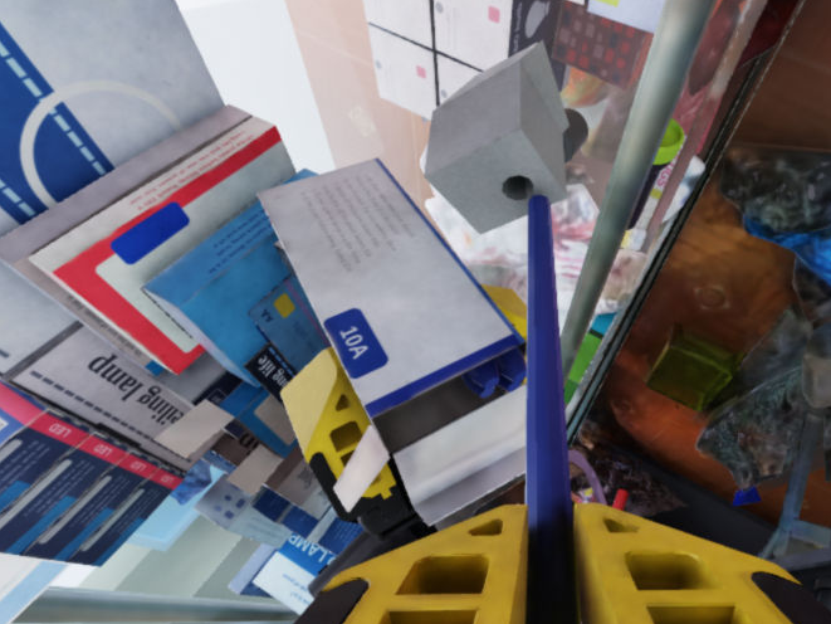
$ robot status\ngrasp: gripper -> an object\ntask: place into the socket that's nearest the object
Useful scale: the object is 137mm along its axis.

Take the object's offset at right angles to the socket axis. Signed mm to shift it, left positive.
7.2 mm
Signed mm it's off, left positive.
-7.2 mm
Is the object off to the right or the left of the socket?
It's off to the right.
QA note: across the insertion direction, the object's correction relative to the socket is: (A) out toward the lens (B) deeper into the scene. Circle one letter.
A
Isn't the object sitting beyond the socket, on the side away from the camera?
Yes
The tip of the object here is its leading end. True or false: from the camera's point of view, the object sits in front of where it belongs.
False
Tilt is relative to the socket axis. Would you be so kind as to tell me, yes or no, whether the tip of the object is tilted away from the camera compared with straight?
Yes
